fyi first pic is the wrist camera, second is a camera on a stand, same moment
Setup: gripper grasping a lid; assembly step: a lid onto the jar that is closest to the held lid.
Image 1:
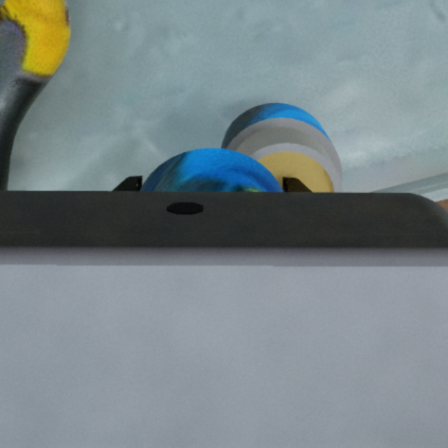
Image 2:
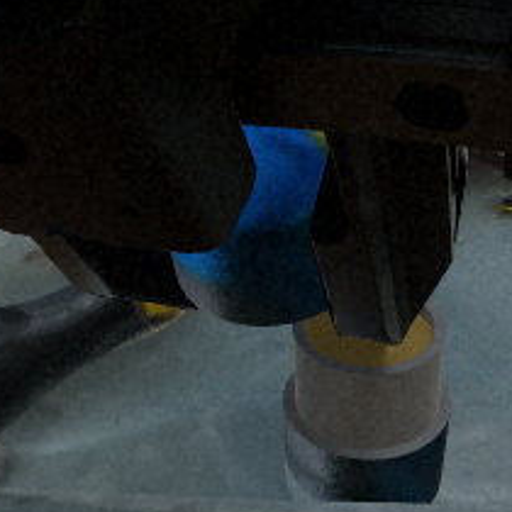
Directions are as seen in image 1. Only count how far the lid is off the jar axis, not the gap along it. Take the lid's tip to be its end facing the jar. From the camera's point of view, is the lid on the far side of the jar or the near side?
The near side
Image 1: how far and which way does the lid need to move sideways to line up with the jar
17.0 mm right
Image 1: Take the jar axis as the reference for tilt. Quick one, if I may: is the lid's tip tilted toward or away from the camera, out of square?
Toward
